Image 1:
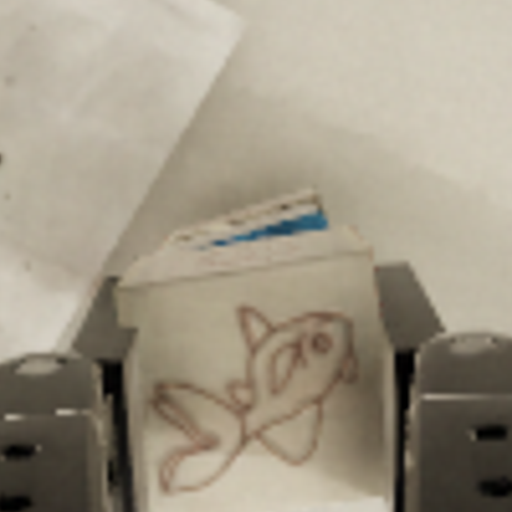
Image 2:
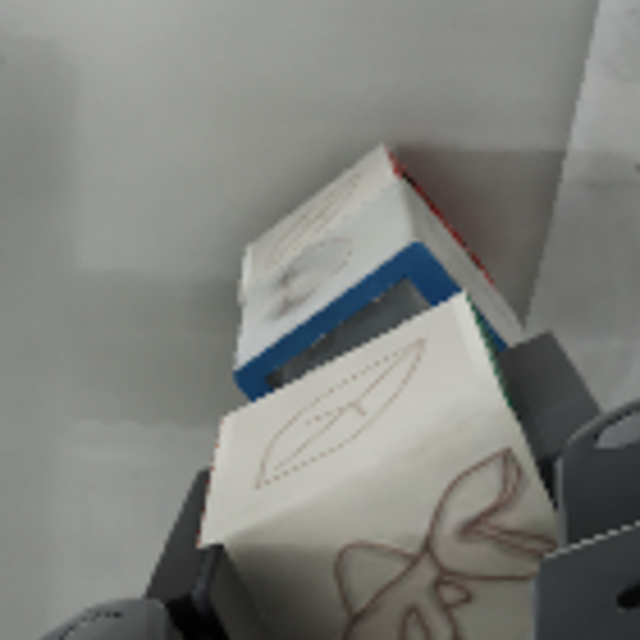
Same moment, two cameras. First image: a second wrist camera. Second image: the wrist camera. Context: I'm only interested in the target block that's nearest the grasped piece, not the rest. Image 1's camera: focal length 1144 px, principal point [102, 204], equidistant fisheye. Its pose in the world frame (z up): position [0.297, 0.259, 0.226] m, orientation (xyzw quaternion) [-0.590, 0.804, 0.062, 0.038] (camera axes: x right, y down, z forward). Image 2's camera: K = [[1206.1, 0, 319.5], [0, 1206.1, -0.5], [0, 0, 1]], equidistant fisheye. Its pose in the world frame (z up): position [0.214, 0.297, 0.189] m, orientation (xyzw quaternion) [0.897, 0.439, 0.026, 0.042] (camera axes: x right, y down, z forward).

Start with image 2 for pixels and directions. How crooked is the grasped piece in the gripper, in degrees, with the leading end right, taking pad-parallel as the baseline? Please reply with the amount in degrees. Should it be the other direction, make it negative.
0

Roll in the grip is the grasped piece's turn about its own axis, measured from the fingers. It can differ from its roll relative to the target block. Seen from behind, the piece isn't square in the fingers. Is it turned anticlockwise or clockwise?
anticlockwise

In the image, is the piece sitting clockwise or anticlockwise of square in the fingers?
anticlockwise

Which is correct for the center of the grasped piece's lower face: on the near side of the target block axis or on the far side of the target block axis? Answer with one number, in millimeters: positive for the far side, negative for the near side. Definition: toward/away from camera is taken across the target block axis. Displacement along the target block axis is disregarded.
0

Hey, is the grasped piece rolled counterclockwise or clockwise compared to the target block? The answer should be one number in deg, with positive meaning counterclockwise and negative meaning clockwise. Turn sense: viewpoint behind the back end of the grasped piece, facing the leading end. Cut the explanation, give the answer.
-8

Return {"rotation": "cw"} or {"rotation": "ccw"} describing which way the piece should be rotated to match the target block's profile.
{"rotation": "ccw"}
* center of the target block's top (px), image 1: [260, 325]
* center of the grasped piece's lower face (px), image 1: [259, 344]
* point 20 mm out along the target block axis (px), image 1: [260, 348]
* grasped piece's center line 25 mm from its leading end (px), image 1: [261, 386]
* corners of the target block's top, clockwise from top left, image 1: [140, 264], [325, 207], [377, 385], [195, 439]
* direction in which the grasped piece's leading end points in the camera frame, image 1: [0.13, -0.08, 0.99]
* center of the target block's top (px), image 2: [394, 393]
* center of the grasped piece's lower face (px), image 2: [406, 459]
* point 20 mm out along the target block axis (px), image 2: [406, 466]
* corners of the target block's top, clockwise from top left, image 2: [227, 376], [420, 235], [557, 404], [369, 534]
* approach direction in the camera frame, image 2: [-0.01, -0.10, 1.00]
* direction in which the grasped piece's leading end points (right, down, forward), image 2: [0.00, -0.08, 1.00]
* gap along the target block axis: 18 mm
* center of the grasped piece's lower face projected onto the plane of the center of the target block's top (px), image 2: [395, 394]
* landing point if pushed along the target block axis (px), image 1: [259, 324]
